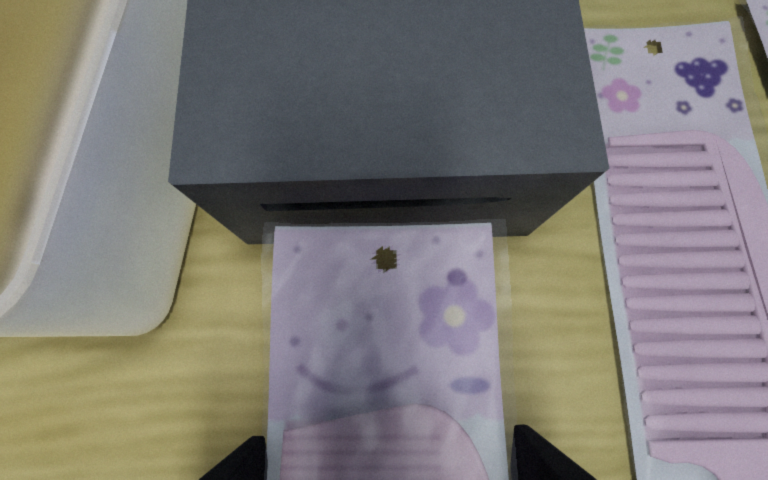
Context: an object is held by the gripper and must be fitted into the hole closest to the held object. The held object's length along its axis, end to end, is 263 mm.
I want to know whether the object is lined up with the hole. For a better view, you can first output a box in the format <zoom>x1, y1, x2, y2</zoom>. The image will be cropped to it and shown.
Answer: <zoom>200, 70, 610, 480</zoom>
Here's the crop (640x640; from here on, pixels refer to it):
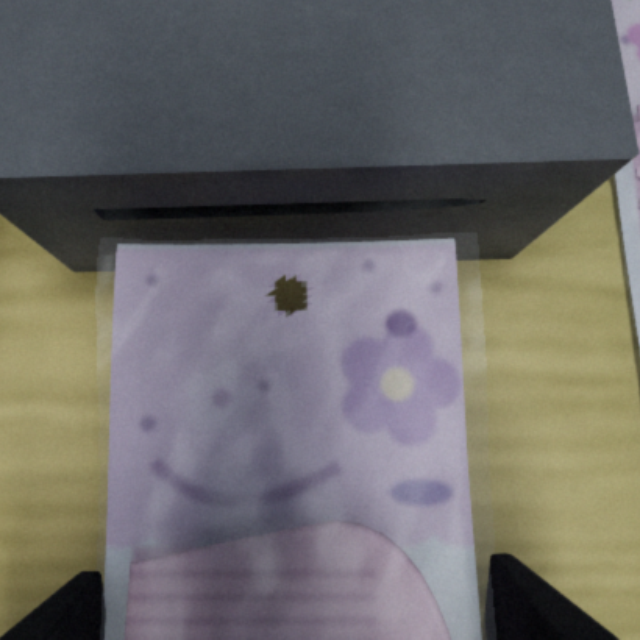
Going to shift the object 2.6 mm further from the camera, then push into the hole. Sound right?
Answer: Not yet. That move goes the wrong way. Tilt the object's rear end 2° nearer to the camera, pivoting on its leading end. Shift the object 2.6 mm nearer to the camera. Then guide it straight in.
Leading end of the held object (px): x=288, y=234
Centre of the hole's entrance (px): x=291, y=209
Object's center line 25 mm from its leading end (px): x=293, y=381
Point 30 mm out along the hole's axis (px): x=297, y=388
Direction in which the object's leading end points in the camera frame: [-0.03, -0.97, 0.22]
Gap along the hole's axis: 3.6 mm
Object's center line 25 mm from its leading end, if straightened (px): x=293, y=380
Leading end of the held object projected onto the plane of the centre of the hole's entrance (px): x=288, y=214
